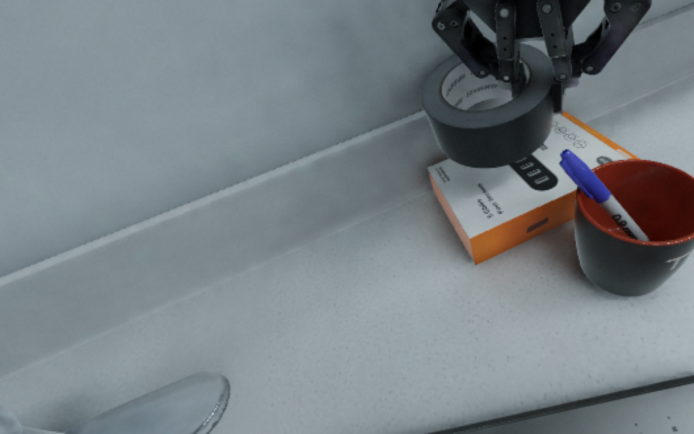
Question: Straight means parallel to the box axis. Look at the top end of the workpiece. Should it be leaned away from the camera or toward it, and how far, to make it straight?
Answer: Away from the camera, 11 degrees

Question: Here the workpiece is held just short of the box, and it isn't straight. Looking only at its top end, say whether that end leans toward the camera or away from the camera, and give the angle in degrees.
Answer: Toward the camera, 11°

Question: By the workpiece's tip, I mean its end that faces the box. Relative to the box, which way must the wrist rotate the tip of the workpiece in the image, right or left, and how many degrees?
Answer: Left, 2 degrees

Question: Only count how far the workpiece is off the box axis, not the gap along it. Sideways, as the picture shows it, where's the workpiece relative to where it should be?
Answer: Too far left

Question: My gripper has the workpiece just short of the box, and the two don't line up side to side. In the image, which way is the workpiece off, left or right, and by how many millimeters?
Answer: Left, 29.9 mm

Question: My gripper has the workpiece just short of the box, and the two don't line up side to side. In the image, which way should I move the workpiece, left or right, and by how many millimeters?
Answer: Right, 29.9 mm
